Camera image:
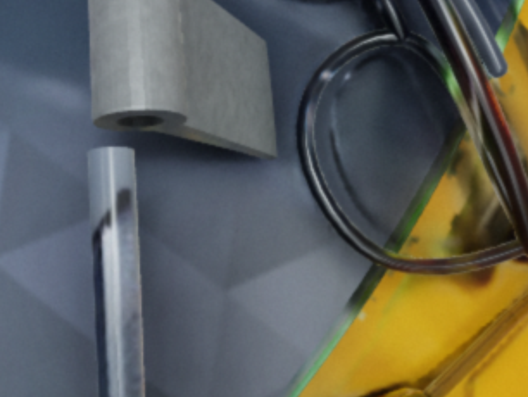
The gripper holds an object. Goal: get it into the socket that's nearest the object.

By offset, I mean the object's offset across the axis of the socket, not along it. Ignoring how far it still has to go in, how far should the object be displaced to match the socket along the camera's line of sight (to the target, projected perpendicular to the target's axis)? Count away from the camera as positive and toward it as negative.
+4 mm
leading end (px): (110, 151)
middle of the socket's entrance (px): (140, 121)
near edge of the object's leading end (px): (109, 146)
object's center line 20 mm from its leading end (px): (116, 282)
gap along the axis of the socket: 5 mm
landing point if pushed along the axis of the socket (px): (109, 116)
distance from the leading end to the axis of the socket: 6 mm
